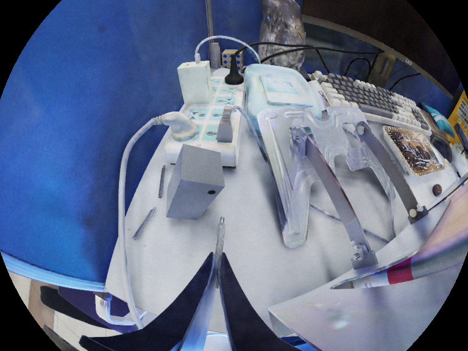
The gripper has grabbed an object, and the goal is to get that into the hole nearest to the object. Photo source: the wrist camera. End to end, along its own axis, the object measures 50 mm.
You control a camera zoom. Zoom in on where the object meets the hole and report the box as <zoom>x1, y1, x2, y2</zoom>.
<zoom>170, 170, 270, 270</zoom>
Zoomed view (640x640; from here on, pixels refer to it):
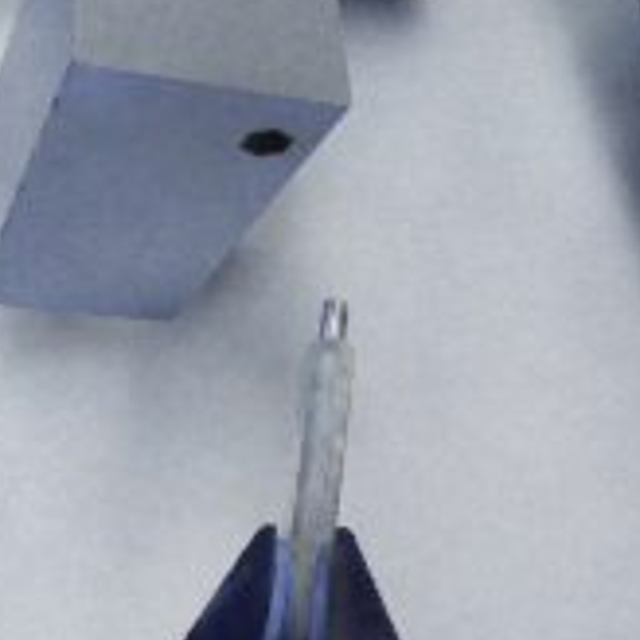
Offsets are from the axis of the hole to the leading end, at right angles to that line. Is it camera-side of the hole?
Yes.
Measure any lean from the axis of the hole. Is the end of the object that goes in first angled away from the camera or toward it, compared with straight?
away
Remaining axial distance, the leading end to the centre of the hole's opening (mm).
24 mm
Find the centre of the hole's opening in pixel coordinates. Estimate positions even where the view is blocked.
[266, 143]
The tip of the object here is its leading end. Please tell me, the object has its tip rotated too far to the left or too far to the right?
Too far to the right.
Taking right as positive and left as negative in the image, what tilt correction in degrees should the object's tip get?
-13°
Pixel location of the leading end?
[336, 304]
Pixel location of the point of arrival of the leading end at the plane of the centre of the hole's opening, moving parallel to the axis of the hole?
[313, 119]
